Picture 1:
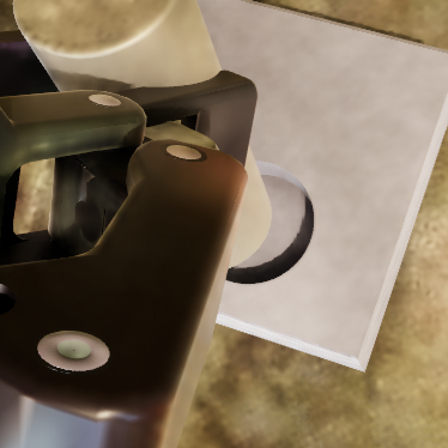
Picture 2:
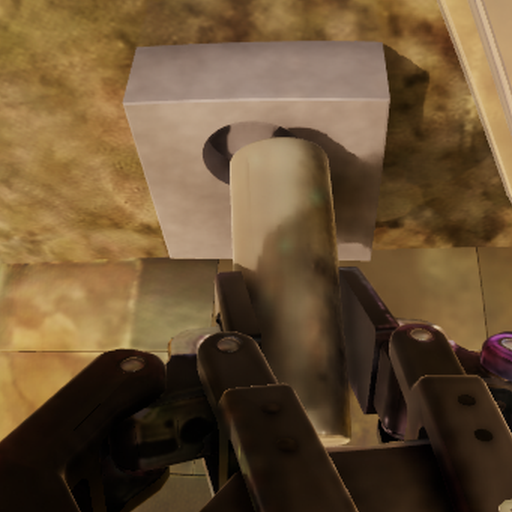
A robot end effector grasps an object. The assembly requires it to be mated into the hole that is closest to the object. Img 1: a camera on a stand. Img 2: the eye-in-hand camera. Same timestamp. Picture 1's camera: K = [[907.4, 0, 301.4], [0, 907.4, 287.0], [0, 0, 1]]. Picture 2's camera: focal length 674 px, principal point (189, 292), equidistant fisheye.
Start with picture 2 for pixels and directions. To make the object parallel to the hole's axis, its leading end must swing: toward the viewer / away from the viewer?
Away

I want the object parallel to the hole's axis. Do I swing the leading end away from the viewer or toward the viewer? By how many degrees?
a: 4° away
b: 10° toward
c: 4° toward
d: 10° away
d

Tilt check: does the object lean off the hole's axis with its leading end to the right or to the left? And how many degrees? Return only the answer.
6° left

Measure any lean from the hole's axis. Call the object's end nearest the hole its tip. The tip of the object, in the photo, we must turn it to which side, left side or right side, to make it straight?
right

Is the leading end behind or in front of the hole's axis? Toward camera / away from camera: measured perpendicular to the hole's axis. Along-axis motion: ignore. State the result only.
In front

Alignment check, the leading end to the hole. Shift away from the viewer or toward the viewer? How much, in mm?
3.7 mm away

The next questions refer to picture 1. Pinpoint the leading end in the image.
(213, 219)

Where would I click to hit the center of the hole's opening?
(250, 221)

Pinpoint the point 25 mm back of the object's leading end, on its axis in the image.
(185, 163)

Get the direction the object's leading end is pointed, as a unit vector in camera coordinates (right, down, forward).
[0.15, 0.40, 0.90]

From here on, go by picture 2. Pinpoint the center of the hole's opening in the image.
(254, 157)

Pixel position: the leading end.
(278, 162)

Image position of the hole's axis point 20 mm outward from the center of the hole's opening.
(251, 213)

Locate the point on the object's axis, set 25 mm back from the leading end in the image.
(284, 243)

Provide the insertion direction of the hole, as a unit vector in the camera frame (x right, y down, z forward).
[0.11, -0.86, 0.50]

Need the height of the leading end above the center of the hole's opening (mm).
4.3

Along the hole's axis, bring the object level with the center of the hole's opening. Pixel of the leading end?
(279, 150)

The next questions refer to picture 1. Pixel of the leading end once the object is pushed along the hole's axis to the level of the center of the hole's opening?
(218, 224)
